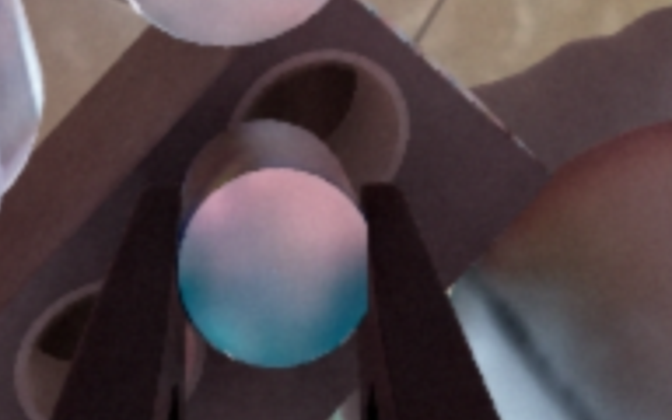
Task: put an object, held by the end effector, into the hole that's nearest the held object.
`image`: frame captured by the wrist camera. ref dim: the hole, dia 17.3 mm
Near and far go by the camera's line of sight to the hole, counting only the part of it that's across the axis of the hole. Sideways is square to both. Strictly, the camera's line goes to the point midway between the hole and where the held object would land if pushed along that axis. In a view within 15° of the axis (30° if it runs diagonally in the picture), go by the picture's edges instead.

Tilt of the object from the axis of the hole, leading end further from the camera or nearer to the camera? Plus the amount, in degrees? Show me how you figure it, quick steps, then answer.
Leading end at (265, 205)
20 mm back along its center line: (276, 262)
If it were straight, that would be at (329, 320)
The difference has a component of 69.0 px nearer to the camera
At about 9.98 px/mm, that's 69.0 / 9.98 = 6.9 mm
Its tail end leans asin(6.9 / 20) = 20° that way, so its leading end points further from the camera
Final answer: Further, 20°

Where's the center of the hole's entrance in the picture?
(318, 140)

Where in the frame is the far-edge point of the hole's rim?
(355, 202)

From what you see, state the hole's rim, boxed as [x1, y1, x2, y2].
[235, 60, 398, 217]

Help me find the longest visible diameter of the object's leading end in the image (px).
171 px

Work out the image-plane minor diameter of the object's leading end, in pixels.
168 px

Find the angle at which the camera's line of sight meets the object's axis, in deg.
14°

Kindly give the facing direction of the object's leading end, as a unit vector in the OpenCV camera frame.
[-0.05, 0.00, 1.00]

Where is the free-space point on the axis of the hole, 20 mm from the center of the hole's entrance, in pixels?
(388, 241)

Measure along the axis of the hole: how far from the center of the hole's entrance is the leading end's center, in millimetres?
4.3 mm

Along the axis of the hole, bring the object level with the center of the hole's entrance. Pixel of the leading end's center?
(253, 184)

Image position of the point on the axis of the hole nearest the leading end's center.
(331, 159)

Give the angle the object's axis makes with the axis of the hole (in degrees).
20°
